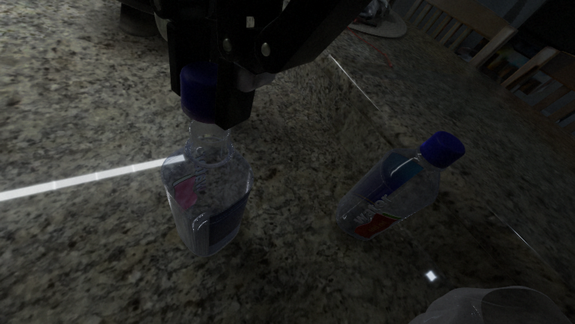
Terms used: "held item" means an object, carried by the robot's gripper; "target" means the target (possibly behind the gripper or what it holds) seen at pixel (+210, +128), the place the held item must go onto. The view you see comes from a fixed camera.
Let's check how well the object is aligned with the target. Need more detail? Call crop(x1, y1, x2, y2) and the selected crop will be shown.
crop(160, 50, 270, 160)
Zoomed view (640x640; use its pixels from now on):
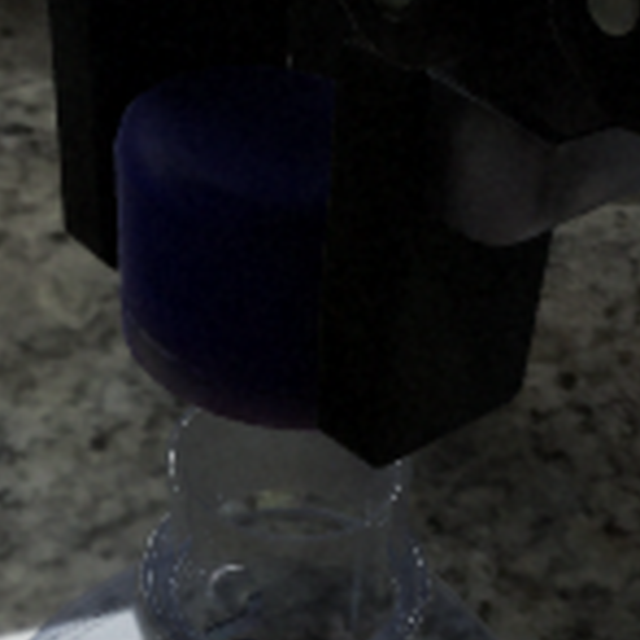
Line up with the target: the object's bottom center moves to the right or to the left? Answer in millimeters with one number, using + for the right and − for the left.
0.3
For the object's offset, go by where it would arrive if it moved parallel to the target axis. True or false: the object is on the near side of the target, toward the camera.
False
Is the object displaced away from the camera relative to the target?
Yes
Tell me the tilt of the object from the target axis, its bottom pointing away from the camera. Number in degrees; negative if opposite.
-6
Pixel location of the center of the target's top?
[292, 459]
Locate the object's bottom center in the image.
[289, 336]
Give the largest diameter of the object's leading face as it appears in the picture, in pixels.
324 px
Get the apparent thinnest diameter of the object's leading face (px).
179 px
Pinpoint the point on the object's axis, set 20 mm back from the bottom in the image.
[298, 151]
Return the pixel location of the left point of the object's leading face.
[122, 317]
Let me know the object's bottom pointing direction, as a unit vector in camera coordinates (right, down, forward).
[-0.28, 0.67, 0.69]
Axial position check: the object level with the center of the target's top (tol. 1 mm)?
no
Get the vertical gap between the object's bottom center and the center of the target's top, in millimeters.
13.3 mm
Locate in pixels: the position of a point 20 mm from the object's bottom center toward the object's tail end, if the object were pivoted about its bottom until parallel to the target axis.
[290, 161]
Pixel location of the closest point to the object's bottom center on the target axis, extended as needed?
[292, 365]
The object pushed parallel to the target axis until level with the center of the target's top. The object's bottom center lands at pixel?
[289, 431]
